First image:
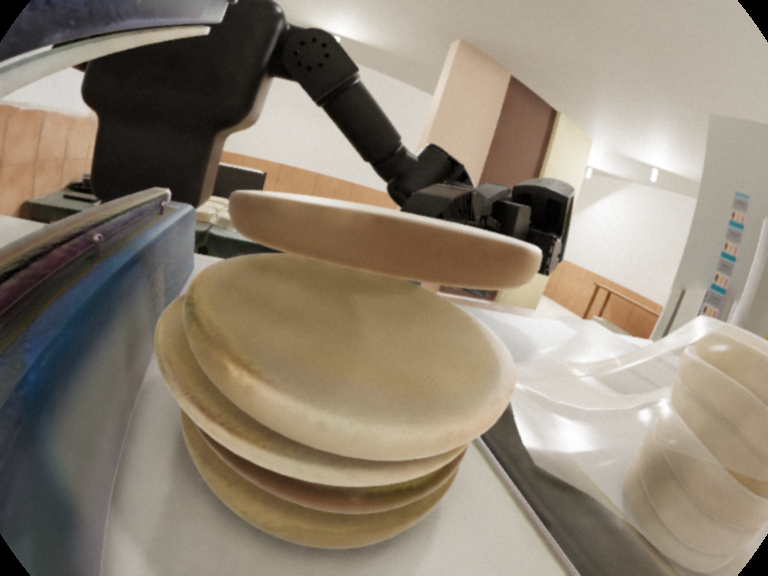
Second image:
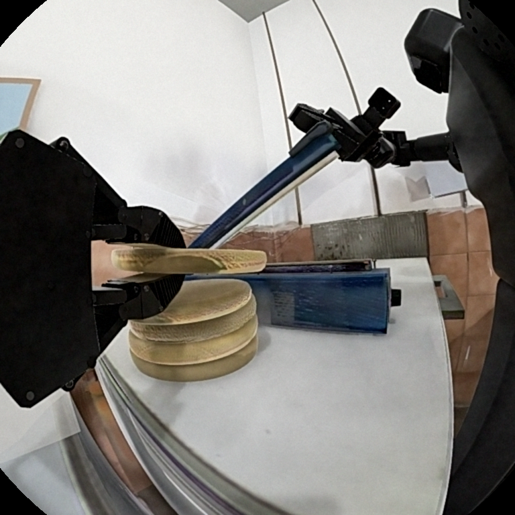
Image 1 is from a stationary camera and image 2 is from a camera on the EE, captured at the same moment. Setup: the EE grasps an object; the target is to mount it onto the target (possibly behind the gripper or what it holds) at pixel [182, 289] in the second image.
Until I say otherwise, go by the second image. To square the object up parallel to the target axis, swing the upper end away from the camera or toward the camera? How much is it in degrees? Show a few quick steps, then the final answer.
If it were straight, the object would be seen about 86° from end-on
It's seen about 87° from end-on
Its upper end leans 87 - 86 = 1° away from the camera, so its bottom points toward the camera
So: Toward, 1 deg
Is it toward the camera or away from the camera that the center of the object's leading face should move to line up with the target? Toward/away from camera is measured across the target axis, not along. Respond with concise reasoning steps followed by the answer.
The second image: bottom at (186, 267), target at (182, 289)
The first image: bottom at (377, 242), target at (364, 305)
Let g be the gap along the axis, d the offset away from the second image's camera, and s the offset to the right in the second image
s ≈ 7.6 mm
In the second image it looks 20.5 mm out along the axis: 0.99 g + 0.15 d = 20.5
In the first image it looks 32.0 mm out along the axis: 0.94 g - 0.34 d + 0.06 s = 32.0
Solving: g = 24.5 mm, d = -25.0 mm
So: Away
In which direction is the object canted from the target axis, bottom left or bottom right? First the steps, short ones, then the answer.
Bottom at (186, 267)
10 mm back along its center line: (186, 257)
If it were straight, that would be at (185, 257)
The difference has a component of 1.2 px right
At about 1.01 px/mm, that's 1.2 / 1.01 = 1.2 mm
Its upper end leans asin(1.2 / 10) = 7° that way, so its bottom points left
So: Left
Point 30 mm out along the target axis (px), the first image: (384, 240)
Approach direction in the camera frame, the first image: [-0.30, 0.91, 0.28]
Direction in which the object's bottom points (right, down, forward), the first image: [-0.18, 0.95, 0.26]
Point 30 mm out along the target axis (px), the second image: (178, 262)
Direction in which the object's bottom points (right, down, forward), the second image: [-0.02, 1.00, 0.01]
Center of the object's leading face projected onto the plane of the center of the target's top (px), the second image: (190, 292)
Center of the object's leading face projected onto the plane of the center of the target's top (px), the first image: (364, 287)
